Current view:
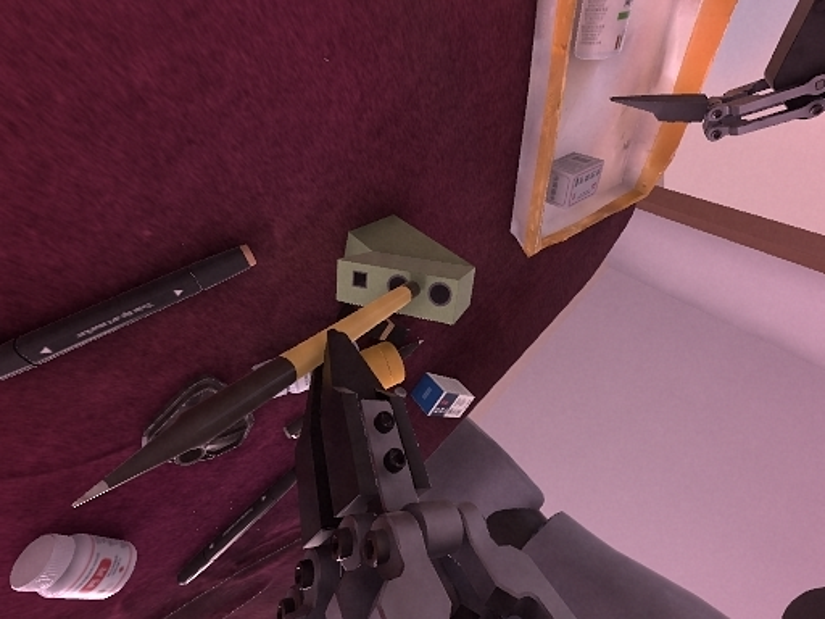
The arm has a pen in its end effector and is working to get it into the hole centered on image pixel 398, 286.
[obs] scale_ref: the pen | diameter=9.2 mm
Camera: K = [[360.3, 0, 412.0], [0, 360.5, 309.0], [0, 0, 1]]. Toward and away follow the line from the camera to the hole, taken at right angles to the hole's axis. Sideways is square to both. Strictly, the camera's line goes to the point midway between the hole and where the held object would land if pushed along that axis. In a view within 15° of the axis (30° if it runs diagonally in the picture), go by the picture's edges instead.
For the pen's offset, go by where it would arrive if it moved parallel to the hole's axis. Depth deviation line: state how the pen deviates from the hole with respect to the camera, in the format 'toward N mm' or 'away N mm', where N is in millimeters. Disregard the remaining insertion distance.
toward 7.2 mm
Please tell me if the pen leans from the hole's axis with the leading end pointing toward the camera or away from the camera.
toward
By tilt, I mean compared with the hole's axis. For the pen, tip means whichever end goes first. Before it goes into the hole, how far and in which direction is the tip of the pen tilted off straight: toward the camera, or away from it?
5° toward the camera
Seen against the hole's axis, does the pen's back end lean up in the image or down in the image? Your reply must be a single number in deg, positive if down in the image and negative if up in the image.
1
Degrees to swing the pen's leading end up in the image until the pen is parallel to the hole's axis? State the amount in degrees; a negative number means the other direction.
-1
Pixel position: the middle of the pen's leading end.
(412,288)
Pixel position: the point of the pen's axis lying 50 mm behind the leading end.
(362,320)
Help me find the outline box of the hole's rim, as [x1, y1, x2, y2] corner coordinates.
[389, 277, 407, 296]
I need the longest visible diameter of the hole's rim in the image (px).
20 px
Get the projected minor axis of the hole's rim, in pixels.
18 px
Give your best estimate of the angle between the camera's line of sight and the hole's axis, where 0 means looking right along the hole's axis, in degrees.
25°
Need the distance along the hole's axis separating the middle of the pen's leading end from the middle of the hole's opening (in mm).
0.6 mm
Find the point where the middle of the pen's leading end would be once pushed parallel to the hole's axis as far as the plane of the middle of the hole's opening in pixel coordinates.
(413,288)
